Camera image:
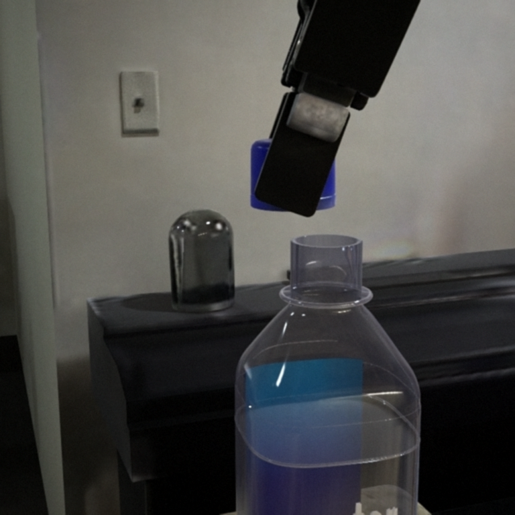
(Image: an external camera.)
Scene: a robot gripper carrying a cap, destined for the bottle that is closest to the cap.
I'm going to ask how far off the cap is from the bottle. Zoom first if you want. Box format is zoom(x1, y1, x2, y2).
zoom(150, 70, 410, 330)
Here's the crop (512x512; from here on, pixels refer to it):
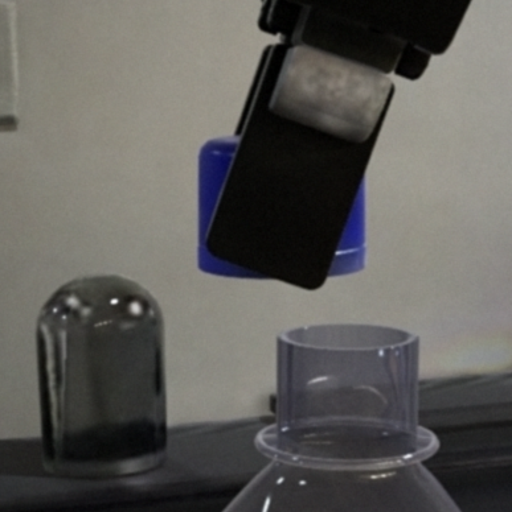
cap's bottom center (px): (281, 267)
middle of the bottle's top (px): (347, 336)
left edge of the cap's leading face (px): (198, 267)
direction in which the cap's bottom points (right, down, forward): [0.01, 0.98, 0.20]
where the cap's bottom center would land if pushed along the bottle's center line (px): (281, 324)
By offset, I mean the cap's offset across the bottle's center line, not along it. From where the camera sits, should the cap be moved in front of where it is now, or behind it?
in front
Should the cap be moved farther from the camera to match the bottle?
No
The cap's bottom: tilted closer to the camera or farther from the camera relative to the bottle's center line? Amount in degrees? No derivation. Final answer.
0 degrees
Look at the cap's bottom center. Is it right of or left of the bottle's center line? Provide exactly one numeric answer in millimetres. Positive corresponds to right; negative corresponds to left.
-11.9
